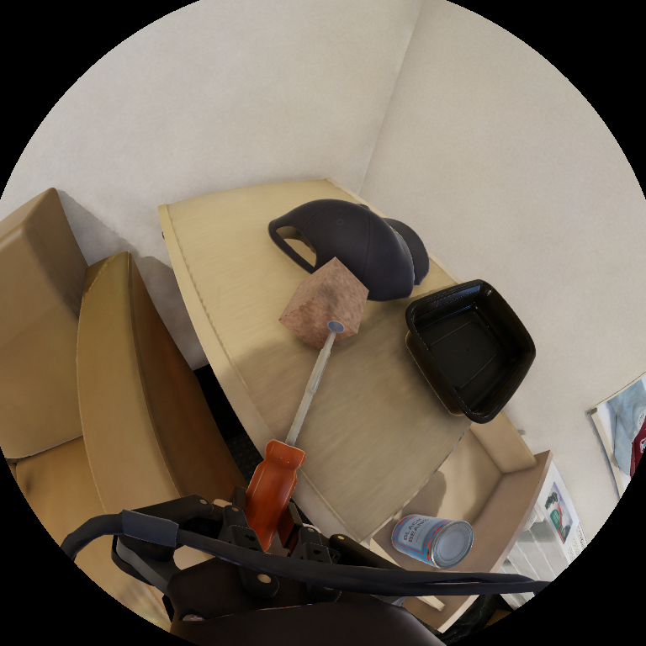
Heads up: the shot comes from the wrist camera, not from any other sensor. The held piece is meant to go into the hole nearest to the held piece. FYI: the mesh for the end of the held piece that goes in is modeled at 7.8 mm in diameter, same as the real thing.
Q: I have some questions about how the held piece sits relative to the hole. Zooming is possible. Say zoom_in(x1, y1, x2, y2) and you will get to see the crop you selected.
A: zoom_in(290, 270, 390, 370)
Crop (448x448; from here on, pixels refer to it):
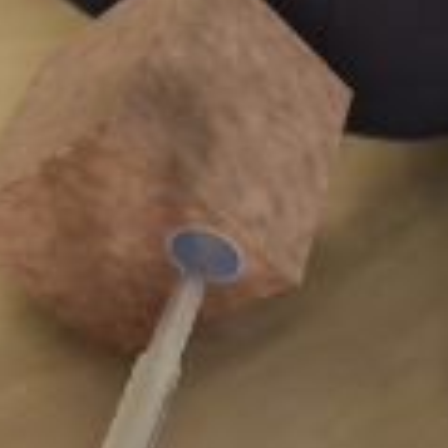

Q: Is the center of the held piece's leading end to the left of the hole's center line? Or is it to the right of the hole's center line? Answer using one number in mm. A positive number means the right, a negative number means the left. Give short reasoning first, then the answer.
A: Leading end at x=199, y=262, hole at x=204, y=254
Gap along the axis ≈ 0.7 mm
Pushed straight in, it lands at x=200, y=259
Its miss has a component of 2.6 px to the left
Scale that way ≈ 5.39 px/mm
Offset = 2.6 / 5.39 = 0.5 mm
=> -0.5

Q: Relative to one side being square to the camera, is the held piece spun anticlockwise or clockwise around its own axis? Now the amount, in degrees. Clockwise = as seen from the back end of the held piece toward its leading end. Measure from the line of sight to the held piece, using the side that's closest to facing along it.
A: Can't tell exactly from this view: somewhere between 31° clockwise and 3° anticlockwise. I'd look again from closer, or from another side.

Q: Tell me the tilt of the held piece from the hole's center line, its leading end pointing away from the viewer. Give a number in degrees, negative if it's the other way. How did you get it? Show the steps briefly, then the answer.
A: Leading end at x=199, y=262
30 mm back along its center line: x=144, y=404
If it were straight, that would be at x=150, y=394
The difference has a component of 13.3 px away from the viewer
At about 2.86 px/mm, that's 13.3 / 2.86 = 4.7 mm
Its back end leans asin(4.7 / 30) = 9° that way, so its leading end points toward the viewer
=> -9

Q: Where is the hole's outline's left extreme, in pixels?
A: x=170, y=242

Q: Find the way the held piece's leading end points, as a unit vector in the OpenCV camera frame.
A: [0.34, -0.81, 0.48]

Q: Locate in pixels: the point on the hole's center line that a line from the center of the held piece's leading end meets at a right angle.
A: x=203, y=257
